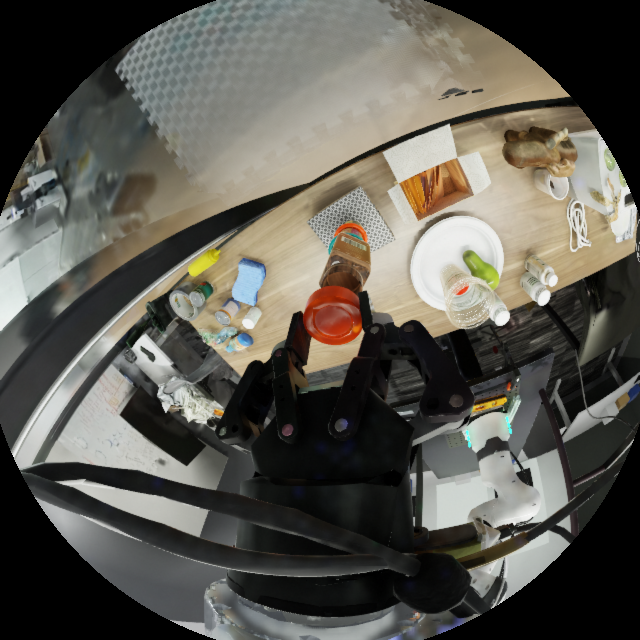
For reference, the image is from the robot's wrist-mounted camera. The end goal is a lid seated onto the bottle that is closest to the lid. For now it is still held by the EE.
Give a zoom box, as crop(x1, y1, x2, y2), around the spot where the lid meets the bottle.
crop(270, 250, 380, 360)
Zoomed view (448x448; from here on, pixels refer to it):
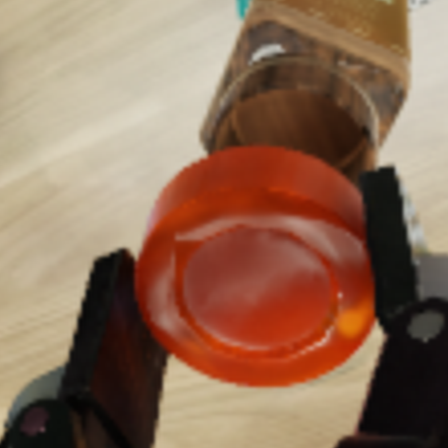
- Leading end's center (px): (262, 250)
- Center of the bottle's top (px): (292, 159)
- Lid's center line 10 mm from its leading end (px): (259, 280)
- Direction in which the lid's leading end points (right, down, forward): [0.12, -0.56, 0.82]
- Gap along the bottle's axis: 36 mm
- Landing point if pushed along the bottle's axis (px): (282, 158)
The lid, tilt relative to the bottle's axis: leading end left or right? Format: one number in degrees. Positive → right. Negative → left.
-3
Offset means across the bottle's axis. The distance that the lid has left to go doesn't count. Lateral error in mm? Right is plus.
-2 mm
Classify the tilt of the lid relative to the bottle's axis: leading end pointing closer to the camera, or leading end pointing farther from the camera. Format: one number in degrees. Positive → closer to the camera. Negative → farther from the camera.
-3
